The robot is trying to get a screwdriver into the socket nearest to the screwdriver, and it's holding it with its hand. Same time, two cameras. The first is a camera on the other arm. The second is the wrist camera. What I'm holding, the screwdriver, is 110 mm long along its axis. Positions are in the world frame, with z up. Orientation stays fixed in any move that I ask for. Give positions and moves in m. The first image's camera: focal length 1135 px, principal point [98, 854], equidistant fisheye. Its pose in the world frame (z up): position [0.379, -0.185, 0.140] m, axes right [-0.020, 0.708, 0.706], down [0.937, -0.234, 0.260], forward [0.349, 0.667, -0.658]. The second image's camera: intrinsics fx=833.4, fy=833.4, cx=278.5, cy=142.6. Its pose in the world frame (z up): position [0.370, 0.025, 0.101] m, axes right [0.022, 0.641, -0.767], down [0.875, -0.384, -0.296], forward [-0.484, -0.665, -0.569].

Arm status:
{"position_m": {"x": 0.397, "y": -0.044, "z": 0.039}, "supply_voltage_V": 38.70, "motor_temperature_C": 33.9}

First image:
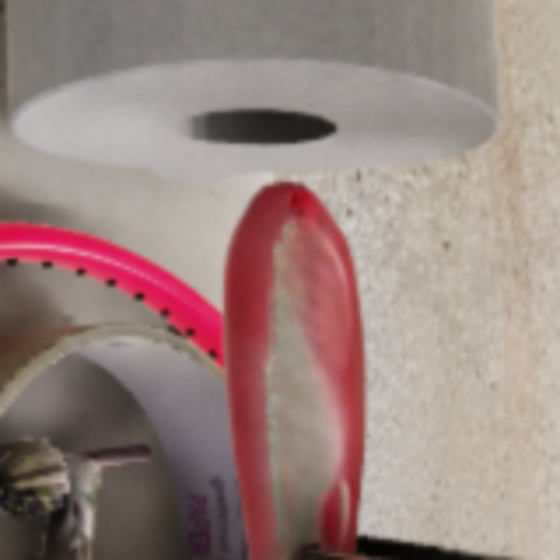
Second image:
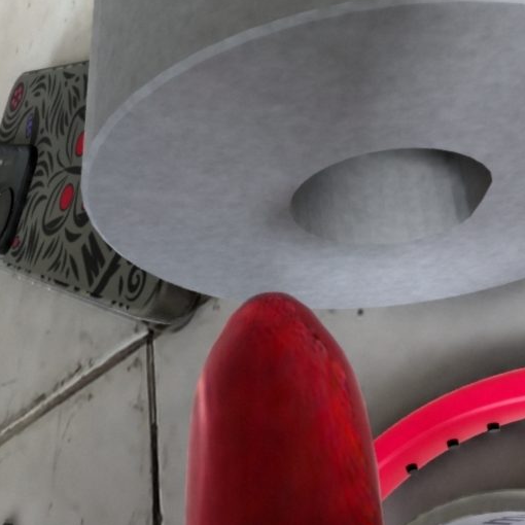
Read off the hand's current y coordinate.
-0.044 m
